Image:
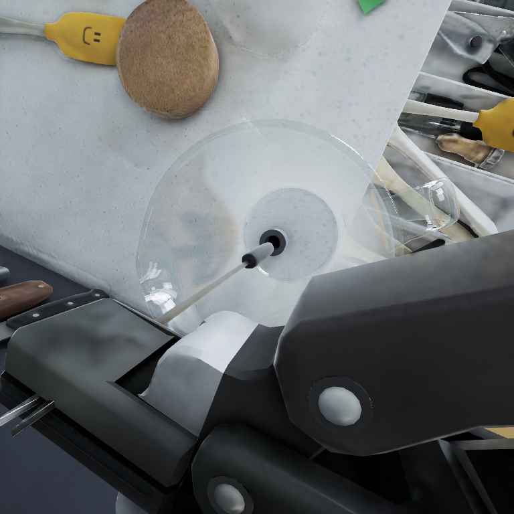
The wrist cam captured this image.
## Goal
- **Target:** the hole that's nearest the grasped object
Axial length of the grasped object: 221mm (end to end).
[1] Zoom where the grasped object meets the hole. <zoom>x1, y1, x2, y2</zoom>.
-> <zoom>220, 190, 320, 290</zoom>
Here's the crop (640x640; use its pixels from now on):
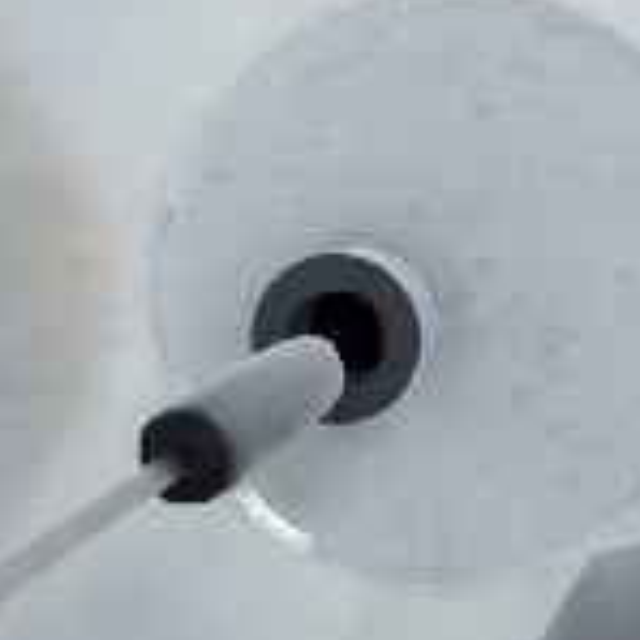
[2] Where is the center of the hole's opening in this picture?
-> (335, 339)
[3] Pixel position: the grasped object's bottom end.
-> (306, 373)
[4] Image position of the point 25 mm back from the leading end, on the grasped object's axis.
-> (276, 394)
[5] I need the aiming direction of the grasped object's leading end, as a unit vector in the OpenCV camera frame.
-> [0.21, -0.15, 0.97]
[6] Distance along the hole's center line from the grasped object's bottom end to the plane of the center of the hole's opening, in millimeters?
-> Unclear when looking along the axis: about 19 to 48 mm. A look from the side would settle it.
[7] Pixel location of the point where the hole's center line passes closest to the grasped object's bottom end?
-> (309, 355)
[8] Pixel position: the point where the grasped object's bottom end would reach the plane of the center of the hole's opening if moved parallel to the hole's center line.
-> (332, 356)
